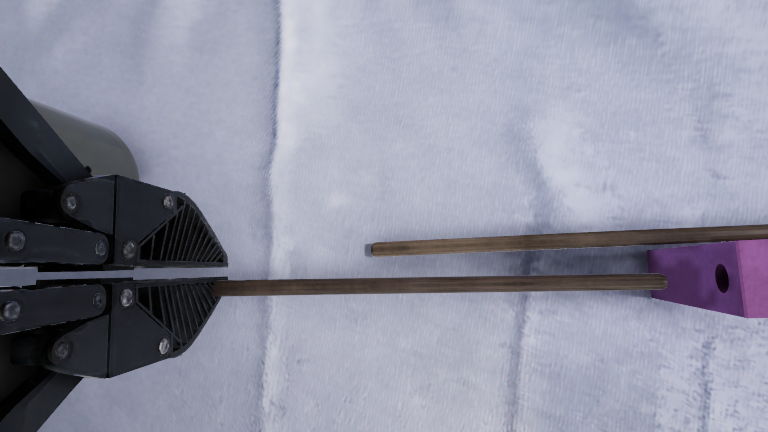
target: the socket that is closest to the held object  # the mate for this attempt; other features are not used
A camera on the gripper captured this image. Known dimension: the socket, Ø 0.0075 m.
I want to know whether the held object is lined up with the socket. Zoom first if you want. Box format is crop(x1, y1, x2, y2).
crop(540, 170, 750, 380)
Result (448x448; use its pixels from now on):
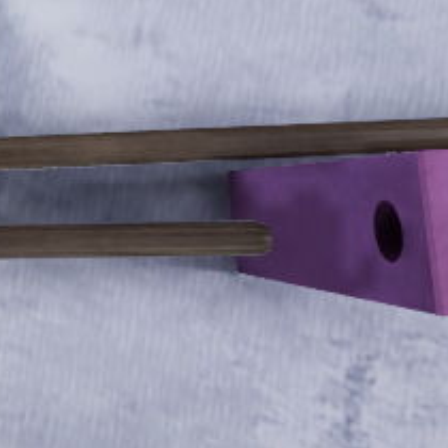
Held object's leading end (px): [269, 237]
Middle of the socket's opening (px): [387, 231]
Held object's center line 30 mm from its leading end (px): [24, 241]
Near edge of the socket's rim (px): [402, 230]
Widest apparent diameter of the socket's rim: 64 px
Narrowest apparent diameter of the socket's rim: 28 px
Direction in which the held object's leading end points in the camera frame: [0.94, -0.06, -0.34]
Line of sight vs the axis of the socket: 69 degrees
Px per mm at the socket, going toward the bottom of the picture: 8.4
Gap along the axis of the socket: 11.1 mm
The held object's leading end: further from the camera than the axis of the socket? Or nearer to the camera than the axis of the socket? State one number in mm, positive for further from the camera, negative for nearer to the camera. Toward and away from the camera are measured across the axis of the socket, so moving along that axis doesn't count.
6.4
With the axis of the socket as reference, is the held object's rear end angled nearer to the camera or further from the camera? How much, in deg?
Further, 6 degrees
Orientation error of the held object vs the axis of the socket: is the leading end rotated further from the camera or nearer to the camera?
Nearer
